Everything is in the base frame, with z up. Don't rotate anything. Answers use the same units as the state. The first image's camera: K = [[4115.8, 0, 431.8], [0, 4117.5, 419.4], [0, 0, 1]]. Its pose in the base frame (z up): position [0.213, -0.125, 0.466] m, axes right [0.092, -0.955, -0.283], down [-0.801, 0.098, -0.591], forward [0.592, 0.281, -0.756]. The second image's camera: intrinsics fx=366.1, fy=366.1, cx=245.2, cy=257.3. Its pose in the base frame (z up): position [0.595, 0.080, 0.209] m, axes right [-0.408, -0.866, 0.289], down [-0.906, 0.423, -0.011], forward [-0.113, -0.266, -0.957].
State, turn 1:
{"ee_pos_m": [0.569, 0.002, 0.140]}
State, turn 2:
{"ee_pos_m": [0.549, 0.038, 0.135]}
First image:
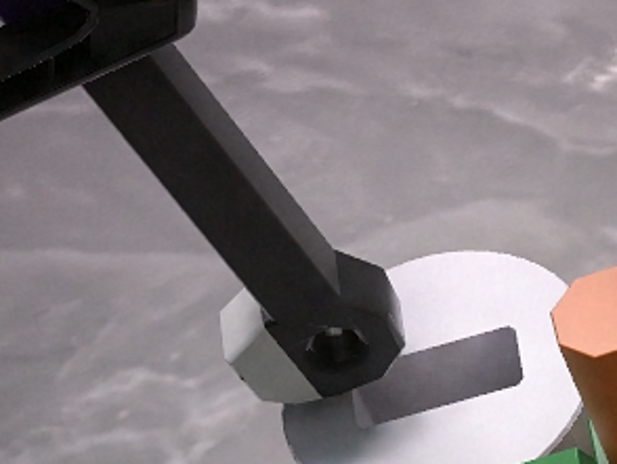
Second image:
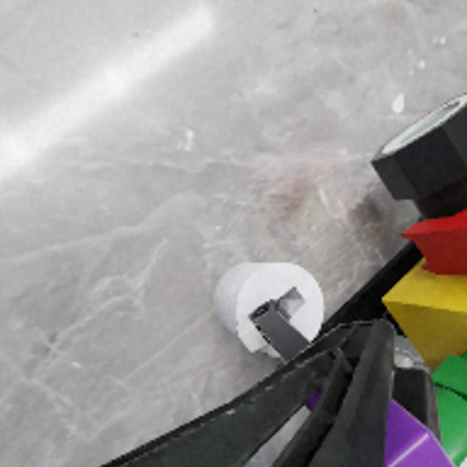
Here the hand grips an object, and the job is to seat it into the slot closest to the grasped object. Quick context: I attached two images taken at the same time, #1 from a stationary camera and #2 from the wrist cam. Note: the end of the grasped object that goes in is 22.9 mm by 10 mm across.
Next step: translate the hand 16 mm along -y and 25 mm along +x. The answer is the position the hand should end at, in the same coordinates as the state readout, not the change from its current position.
[0.574, 0.022, 0.135]
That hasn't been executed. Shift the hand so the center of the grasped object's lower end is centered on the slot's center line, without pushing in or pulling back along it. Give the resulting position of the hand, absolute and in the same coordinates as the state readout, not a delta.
[0.547, 0.026, 0.135]
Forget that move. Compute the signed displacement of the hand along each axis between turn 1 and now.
[-0.020, 0.036, -0.005]
